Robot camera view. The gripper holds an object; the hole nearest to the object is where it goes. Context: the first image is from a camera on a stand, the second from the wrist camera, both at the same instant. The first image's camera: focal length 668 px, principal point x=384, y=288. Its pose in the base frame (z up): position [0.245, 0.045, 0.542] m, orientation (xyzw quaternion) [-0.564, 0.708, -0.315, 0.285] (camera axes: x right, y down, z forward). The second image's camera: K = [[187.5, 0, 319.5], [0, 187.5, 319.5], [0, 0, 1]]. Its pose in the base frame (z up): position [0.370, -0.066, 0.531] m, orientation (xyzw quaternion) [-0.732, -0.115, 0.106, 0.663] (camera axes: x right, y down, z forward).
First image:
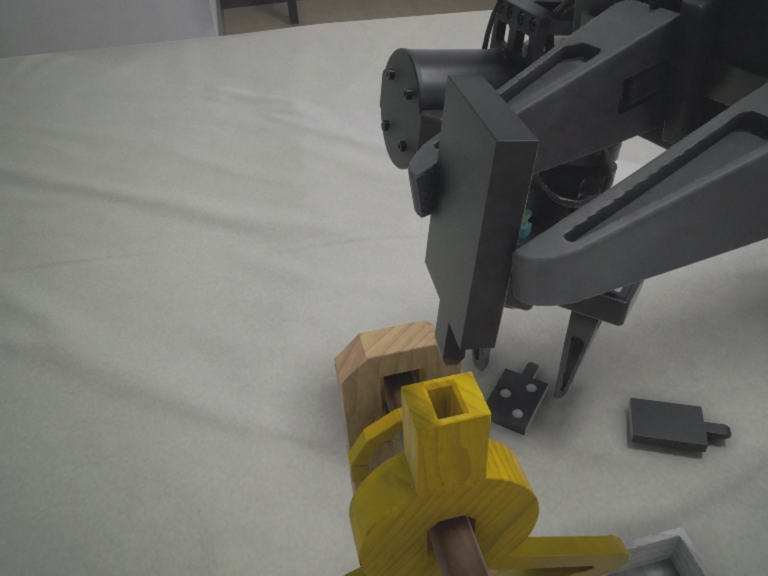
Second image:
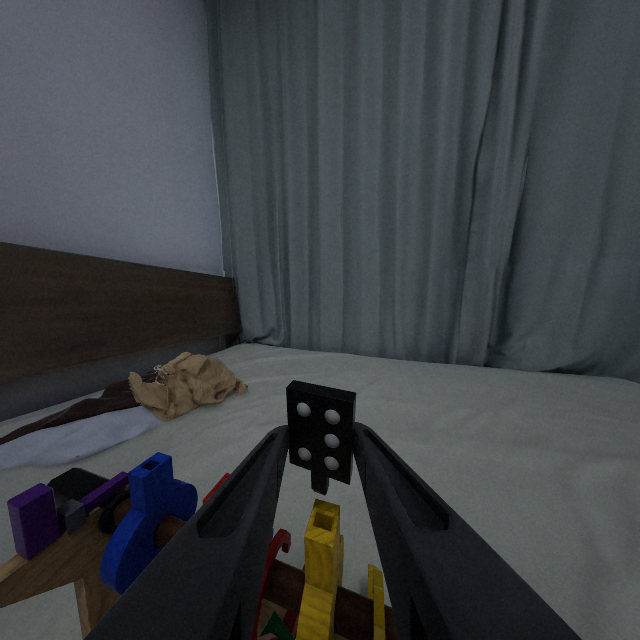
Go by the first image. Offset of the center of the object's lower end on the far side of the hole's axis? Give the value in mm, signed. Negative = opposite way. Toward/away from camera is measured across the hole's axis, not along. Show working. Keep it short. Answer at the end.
The first image: bottom at x=448, y=356, hole at x=445, y=399
The second image: bottom at x=320, y=490, hole at x=323, y=519
Let g be the gap along the axis, d the offset away from the first image's camera, and s the offset to the right in the first image
s ≈ 0.5 mm
In the first image it looks 9.2 mm out along the axis: 0.65 g + 0.76 d = 9.2
In the second image it looks 9.9 mm out along the axis: 0.61 g - 0.44 d - 0.66 s = 9.9
Solving: g = 15.8 mm, d = -1.4 mm
Answer: -1.4
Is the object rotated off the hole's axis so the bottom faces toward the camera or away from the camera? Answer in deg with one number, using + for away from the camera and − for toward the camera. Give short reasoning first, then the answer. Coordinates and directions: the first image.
Bottom at x=448, y=356
50 mm back along its center line: x=483, y=142
If it were straight, that would be at x=451, y=151
The difference has a component of 10.7 px away from the camera
At about 2.77 px/mm, that's 10.7 / 2.77 = 3.9 mm
Its tail end leans asin(3.9 / 50) = 4° that way, so its bottom points toward the camera
Answer: -4
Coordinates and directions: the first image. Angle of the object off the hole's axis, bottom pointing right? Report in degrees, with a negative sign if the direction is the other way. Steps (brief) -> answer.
Bottom at x=448, y=356
50 mm back along its center line: x=483, y=142
If it were straight, that would be at x=451, y=151
The difference has a component of 31.7 px right
At about 5.82 px/mm, that's 31.7 / 5.82 = 5.4 mm
Its tail end leans asin(5.4 / 50) = 6° that way, so its bottom points left
Answer: -6
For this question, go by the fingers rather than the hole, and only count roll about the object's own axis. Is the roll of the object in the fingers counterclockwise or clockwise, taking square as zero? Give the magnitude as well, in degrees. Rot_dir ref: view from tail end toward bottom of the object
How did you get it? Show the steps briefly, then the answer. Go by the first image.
Across its bottom, its midline runs from x=439, y=357 to x=456, y=356
Square in the fingers, that would run from x=440, y=359 to x=455, y=353
So it's rolled about 21° clockwise
Answer: clockwise, 21°
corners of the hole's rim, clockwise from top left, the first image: x=424, y=386, x=452, y=380, x=466, y=412, x=437, y=418
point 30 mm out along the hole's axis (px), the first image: x=446, y=303
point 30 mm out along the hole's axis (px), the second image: x=323, y=465
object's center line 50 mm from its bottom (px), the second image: x=320, y=403
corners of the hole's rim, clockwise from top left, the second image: x=315, y=509, x=334, y=515, x=331, y=530, x=311, y=524
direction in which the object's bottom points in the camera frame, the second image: [0.00, 0.97, 0.23]
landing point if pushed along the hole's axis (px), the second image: x=320, y=518
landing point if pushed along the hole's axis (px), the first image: x=447, y=404
